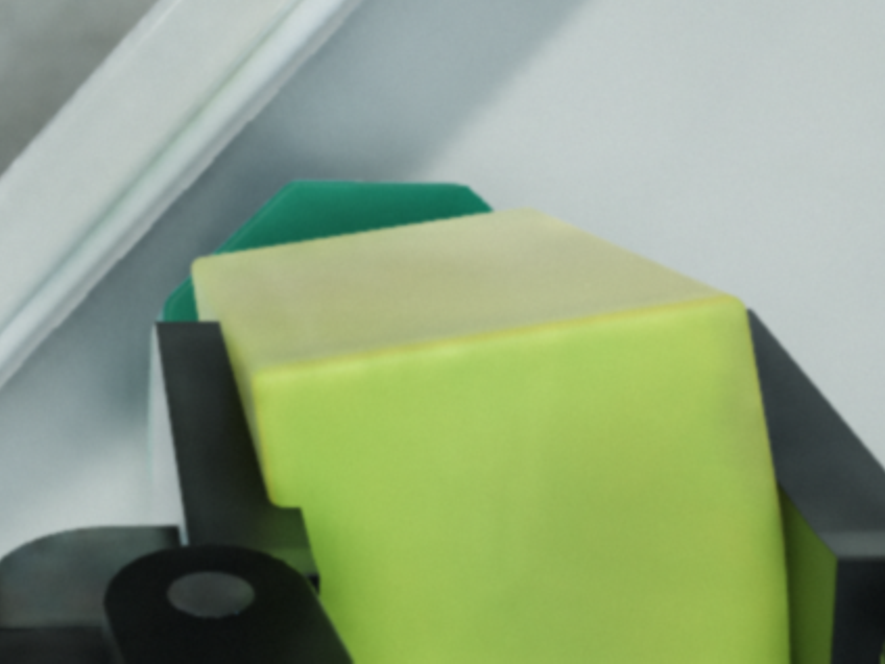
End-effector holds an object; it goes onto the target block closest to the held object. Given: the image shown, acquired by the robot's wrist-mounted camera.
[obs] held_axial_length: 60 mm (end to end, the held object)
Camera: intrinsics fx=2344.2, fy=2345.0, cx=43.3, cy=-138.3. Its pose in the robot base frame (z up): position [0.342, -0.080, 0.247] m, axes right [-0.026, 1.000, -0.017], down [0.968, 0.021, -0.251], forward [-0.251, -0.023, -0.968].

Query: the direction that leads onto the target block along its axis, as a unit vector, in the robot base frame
[0.00, 0.00, -1.00]
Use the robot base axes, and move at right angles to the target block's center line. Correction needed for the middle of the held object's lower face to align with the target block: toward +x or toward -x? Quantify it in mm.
-x, 0.3 mm
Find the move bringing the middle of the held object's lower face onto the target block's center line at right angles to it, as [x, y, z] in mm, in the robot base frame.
[-0.3, -0.1, 0.0]
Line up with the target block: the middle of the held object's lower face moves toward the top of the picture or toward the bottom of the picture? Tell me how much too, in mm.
Up, 0.3 mm
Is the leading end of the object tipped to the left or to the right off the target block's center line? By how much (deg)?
Left, 1 deg
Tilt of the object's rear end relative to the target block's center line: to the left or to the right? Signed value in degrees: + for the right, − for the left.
1
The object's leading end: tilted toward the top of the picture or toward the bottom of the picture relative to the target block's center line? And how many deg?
Up, 11 deg
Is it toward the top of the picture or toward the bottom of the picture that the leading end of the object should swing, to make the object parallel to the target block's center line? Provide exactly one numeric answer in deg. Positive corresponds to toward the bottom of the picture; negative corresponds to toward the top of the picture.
11
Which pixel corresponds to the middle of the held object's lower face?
(389, 401)
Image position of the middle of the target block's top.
(381, 399)
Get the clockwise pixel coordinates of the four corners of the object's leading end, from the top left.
(188, 257), (535, 203), (592, 546), (242, 601)
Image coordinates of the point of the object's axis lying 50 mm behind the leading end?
(506, 538)
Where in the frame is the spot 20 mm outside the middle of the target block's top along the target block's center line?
(413, 391)
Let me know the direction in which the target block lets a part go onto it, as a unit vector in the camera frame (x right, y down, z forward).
[0.02, 0.25, 0.97]
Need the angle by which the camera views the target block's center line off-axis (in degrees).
7 deg
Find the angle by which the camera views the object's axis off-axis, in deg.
13 deg
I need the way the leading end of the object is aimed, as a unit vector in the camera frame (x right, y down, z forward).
[0.00, 0.06, 1.00]
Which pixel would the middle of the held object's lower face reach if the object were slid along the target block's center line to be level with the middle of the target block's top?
(383, 403)
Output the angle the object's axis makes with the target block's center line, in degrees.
11 deg
